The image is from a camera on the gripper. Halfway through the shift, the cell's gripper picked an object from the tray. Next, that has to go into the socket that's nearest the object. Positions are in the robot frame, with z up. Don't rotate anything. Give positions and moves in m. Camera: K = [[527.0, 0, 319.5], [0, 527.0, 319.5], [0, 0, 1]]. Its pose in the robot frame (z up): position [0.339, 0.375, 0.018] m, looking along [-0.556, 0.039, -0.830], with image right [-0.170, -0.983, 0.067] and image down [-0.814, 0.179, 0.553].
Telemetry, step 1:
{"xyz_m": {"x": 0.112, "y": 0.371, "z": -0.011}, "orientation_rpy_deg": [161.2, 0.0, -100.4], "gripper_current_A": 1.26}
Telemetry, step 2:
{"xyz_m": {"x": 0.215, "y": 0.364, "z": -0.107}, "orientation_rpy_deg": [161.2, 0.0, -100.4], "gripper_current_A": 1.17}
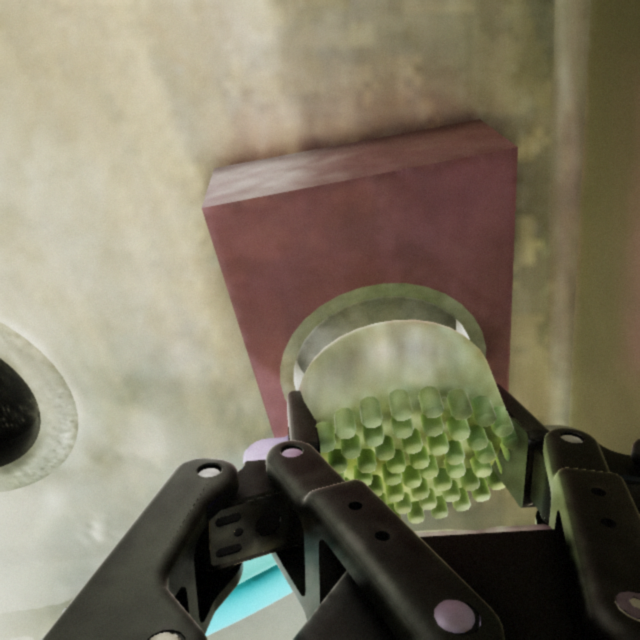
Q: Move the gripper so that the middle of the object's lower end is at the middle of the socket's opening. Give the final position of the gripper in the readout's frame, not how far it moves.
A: {"x": 0.210, "y": 0.365, "z": -0.117}
